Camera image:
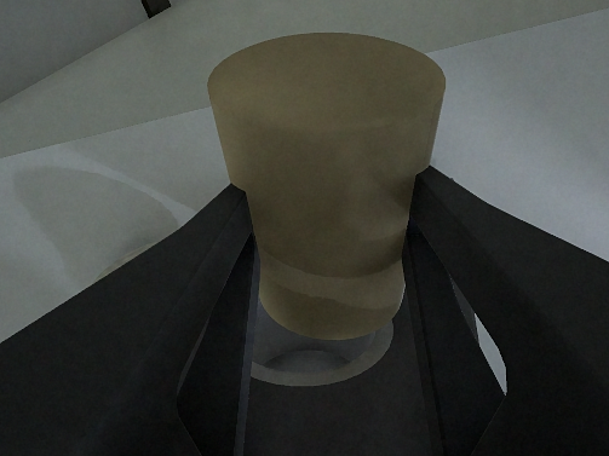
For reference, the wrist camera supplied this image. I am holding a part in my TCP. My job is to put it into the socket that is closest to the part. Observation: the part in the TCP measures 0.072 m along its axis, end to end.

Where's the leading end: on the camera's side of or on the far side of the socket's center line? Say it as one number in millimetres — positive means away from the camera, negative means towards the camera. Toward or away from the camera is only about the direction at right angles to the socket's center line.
4

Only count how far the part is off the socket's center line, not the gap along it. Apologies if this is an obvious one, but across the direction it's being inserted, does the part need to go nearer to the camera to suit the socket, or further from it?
nearer

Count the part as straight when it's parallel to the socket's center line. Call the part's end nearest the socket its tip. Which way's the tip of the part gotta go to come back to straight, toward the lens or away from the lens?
Toward
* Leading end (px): [330, 289]
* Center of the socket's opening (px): [302, 323]
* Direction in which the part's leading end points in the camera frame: [0.04, 0.67, 0.75]
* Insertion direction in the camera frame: [0.05, 0.81, 0.58]
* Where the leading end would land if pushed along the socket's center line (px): [330, 312]
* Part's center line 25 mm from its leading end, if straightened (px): [327, 222]
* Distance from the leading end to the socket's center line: 10 mm
